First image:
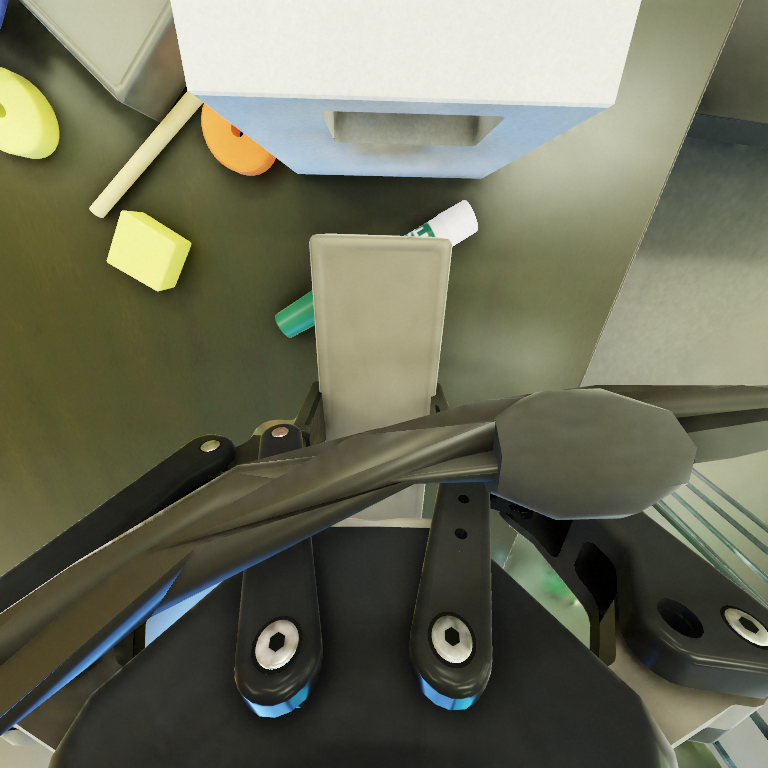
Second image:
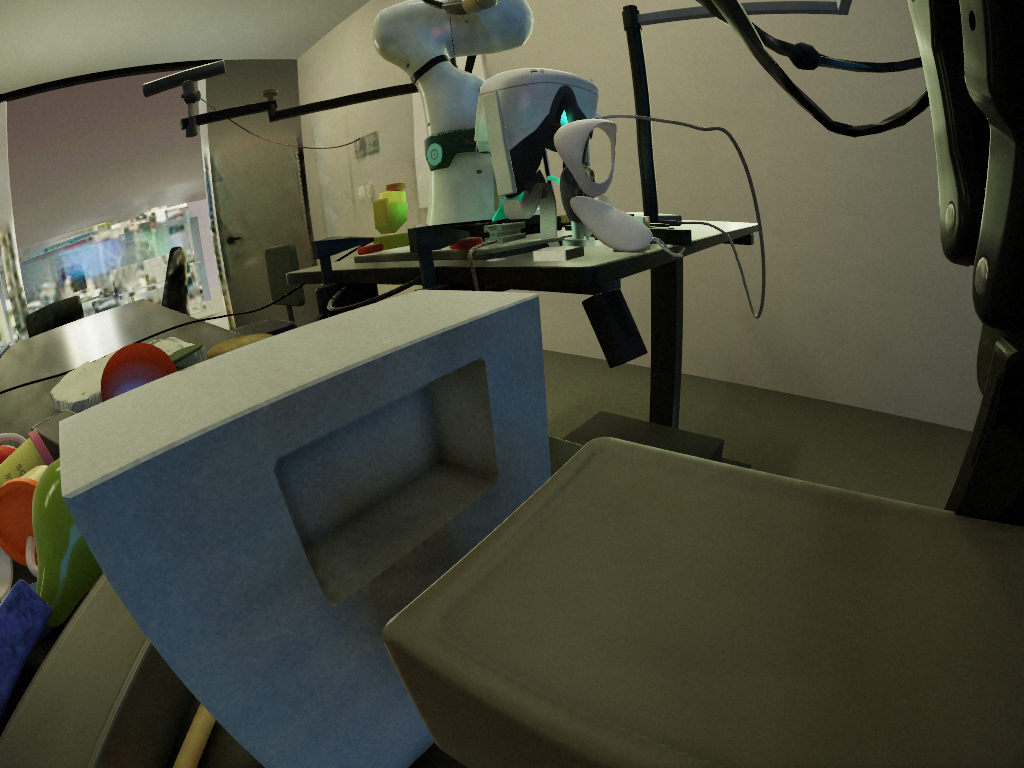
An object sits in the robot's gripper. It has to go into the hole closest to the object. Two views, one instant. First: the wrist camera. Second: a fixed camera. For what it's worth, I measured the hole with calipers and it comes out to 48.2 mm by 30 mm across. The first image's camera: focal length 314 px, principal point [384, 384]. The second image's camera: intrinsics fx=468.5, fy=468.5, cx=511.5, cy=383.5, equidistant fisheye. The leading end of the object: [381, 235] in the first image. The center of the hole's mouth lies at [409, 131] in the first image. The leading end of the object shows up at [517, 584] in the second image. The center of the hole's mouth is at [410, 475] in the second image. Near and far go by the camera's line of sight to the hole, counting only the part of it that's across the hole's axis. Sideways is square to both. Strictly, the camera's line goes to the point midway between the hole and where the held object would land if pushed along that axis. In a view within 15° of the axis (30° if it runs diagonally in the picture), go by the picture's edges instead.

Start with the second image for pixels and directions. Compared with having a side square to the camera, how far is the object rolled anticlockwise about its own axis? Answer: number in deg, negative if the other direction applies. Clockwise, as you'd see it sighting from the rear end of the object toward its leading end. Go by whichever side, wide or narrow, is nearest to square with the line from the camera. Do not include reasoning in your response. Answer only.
-35
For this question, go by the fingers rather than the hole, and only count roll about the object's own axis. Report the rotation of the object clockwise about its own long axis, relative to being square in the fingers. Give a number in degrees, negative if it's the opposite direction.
-1
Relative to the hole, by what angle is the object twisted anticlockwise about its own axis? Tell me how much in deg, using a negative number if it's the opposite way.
+1
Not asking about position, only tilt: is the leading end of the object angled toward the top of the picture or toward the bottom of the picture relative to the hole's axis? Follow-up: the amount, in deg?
1° up
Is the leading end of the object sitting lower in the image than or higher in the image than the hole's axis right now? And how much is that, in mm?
9 mm lower
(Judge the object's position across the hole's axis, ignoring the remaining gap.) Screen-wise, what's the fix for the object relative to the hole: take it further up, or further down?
Take it further up on the screen.
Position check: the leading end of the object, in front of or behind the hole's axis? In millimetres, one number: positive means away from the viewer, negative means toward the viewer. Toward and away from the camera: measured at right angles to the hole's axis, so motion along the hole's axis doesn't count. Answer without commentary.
-1
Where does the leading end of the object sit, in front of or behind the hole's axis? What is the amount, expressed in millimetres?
1 mm in front
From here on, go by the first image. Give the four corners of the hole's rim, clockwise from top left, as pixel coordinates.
[320, 110], [506, 116], [474, 146], [335, 142]
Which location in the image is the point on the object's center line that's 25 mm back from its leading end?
[379, 306]
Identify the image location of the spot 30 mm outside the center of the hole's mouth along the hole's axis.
[404, 240]
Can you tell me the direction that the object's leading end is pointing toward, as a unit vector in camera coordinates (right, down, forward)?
[0.03, -0.90, -0.44]
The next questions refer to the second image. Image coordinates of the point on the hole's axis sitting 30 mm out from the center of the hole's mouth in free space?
[553, 529]
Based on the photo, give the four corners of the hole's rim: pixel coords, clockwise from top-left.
[270, 461], [484, 355], [499, 481], [331, 610]
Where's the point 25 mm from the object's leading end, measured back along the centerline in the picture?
[684, 650]
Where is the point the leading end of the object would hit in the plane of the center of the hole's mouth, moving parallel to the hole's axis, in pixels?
[385, 520]
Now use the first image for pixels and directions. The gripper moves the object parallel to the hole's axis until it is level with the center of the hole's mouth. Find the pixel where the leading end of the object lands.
[383, 135]
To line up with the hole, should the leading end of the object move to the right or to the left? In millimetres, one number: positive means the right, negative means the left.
+8
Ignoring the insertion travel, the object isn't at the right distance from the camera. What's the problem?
It's too far from the camera.
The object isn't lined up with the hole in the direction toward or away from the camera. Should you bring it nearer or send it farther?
Nearer
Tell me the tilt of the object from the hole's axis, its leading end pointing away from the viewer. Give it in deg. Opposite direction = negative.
-1
